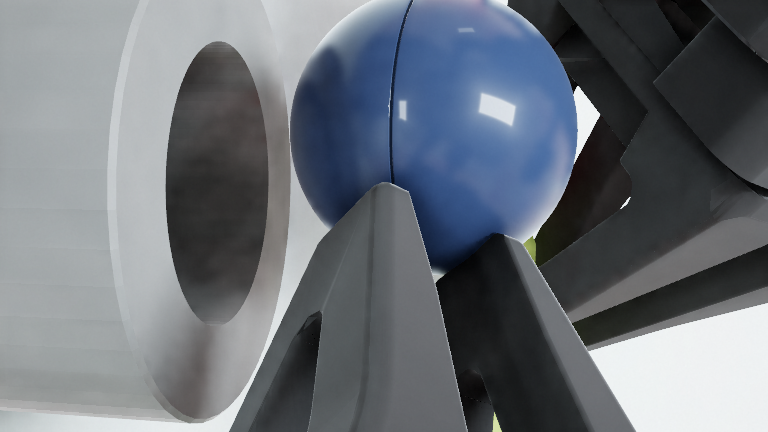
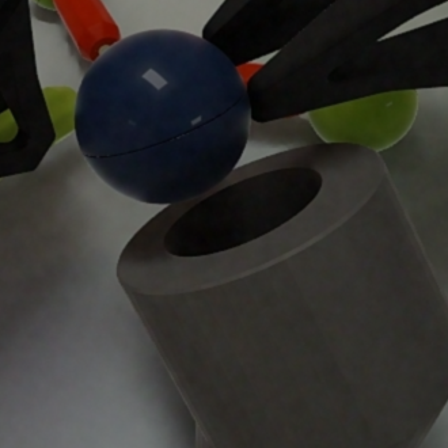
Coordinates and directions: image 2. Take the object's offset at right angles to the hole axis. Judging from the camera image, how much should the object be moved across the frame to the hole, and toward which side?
7.3 mm toward the right
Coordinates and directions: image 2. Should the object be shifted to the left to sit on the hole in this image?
No
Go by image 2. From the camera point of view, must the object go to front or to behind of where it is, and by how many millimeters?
To behind, 2.9 mm
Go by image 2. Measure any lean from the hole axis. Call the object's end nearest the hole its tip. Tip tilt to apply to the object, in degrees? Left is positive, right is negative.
-5°
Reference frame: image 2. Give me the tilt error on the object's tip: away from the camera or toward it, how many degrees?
Away from the camera, 4°
